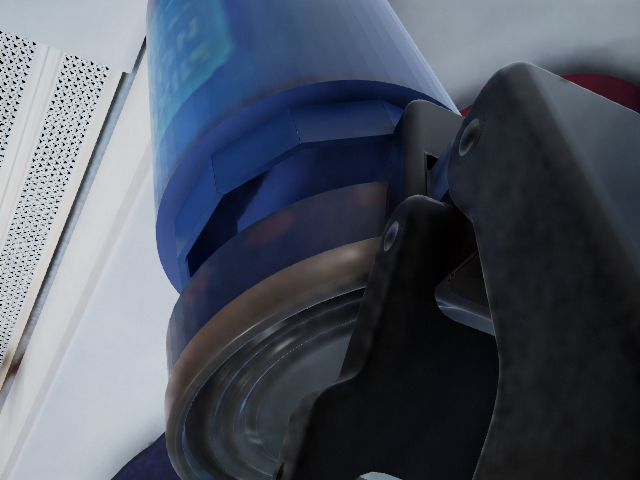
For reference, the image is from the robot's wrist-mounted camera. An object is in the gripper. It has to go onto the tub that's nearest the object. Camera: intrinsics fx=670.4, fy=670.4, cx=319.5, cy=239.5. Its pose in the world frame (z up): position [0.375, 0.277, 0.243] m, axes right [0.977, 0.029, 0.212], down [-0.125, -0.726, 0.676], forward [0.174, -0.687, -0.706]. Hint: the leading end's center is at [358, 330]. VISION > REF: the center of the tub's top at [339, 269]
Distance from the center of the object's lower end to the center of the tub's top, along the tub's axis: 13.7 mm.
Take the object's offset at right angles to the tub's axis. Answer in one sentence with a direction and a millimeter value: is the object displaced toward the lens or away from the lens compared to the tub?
It is displaced 3.1 mm away from the lens.

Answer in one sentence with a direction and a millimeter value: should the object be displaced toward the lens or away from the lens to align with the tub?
It should be displaced 3.1 mm toward the lens.

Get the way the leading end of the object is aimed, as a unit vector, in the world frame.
[0.00, 0.00, -1.00]
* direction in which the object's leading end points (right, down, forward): [-0.21, -0.67, 0.71]
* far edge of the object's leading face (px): [388, 420]
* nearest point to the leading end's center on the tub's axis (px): [356, 320]

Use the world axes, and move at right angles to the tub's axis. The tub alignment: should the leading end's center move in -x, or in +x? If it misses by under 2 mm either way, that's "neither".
neither

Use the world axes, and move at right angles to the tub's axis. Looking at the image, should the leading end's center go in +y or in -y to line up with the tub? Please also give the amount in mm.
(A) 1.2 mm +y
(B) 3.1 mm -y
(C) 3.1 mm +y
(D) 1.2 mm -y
C
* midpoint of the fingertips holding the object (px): [364, 258]
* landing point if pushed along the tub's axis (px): [342, 279]

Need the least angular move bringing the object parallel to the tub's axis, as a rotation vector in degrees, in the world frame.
[0, 0, 0]
